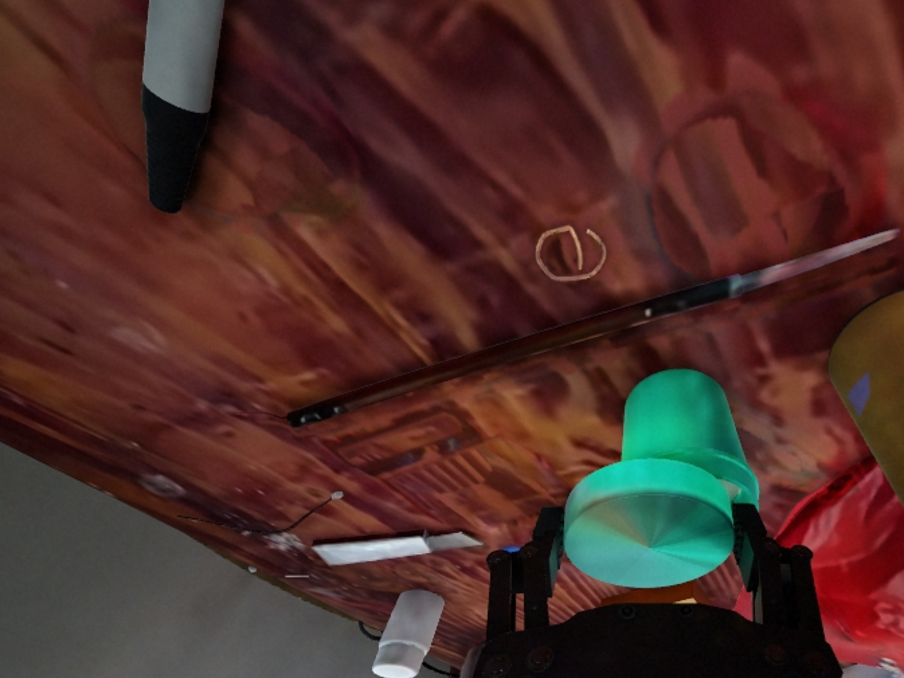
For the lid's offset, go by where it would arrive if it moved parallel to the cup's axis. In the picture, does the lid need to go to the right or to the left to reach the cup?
It needs to go to the right.
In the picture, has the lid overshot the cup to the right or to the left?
It has overshot to the left.
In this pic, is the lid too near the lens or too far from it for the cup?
Too near
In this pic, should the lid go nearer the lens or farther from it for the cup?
Farther
